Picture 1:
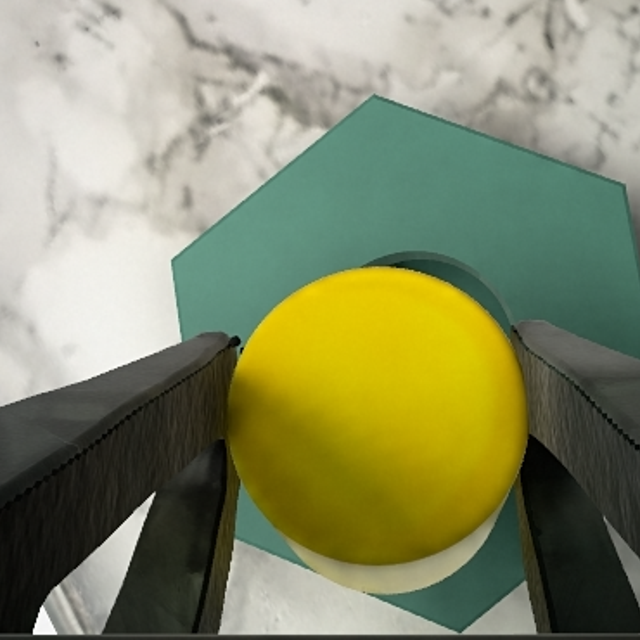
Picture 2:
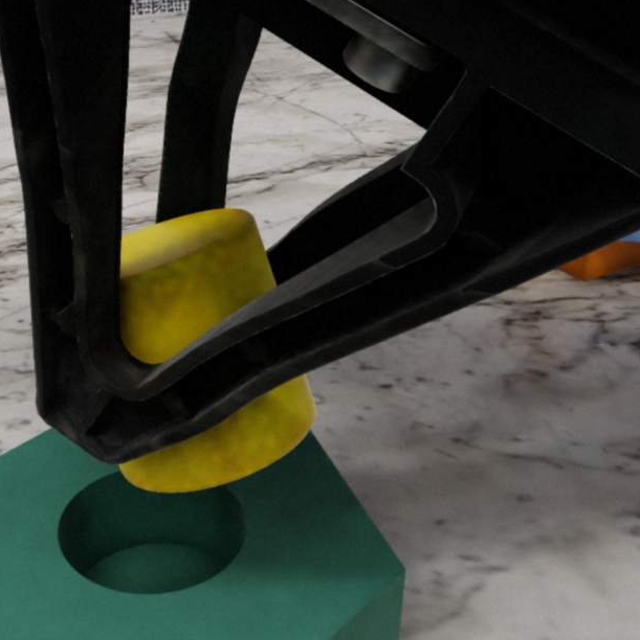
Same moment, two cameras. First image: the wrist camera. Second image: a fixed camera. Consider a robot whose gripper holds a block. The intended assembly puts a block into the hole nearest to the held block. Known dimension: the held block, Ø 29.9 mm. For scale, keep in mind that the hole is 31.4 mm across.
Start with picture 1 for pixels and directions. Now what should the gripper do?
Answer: Swing the block's tail end 3° left and 20° down in the image, pivoting on its leading end. Move the block 2.7 mm right and 13.5 mm up in the image. Then slide it straight in.
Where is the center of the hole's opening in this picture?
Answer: (415, 355)
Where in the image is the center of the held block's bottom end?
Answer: (385, 468)
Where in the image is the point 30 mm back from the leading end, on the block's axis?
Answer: (377, 406)
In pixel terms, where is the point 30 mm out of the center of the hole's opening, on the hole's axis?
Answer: (402, 362)
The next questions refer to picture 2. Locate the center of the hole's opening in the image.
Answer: (151, 524)
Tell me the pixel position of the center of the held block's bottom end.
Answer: (218, 439)
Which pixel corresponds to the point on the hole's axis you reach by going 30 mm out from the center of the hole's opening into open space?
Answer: (141, 371)
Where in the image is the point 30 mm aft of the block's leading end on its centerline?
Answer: (150, 251)
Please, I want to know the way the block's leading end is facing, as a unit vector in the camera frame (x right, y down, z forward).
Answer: [0.34, 0.91, 0.25]
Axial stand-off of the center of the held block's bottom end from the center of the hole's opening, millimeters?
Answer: 22.7 mm
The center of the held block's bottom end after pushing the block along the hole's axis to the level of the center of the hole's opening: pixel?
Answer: (221, 556)
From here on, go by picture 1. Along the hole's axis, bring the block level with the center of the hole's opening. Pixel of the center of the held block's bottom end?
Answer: (397, 446)
